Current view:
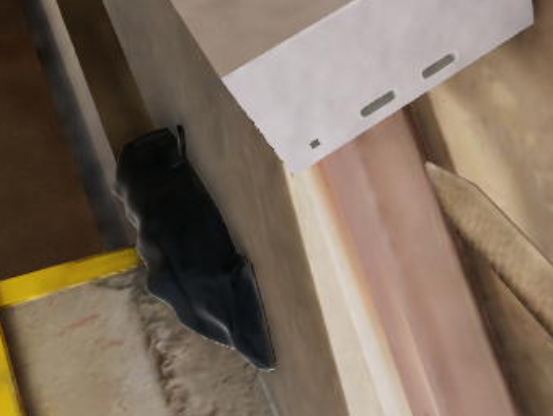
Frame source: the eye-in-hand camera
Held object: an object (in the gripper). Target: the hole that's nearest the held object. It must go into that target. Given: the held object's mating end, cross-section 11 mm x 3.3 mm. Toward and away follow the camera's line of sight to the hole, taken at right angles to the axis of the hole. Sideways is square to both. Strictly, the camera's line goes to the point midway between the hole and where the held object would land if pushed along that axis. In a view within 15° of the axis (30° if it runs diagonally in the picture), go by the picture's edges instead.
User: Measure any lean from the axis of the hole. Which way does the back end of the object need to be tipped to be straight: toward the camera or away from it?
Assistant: The back end needs to be tipped toward the camera.

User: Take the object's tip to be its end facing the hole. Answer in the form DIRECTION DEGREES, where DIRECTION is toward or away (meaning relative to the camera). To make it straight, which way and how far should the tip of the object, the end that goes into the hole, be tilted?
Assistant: away 3

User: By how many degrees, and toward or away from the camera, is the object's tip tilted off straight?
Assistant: 3 degrees, toward the camera.

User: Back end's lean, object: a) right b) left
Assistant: a

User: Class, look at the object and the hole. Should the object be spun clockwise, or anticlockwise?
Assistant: clockwise

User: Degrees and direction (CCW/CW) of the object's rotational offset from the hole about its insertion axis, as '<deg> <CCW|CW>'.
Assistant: 11 CCW

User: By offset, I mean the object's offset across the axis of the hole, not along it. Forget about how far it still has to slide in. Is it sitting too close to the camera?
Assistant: Yes
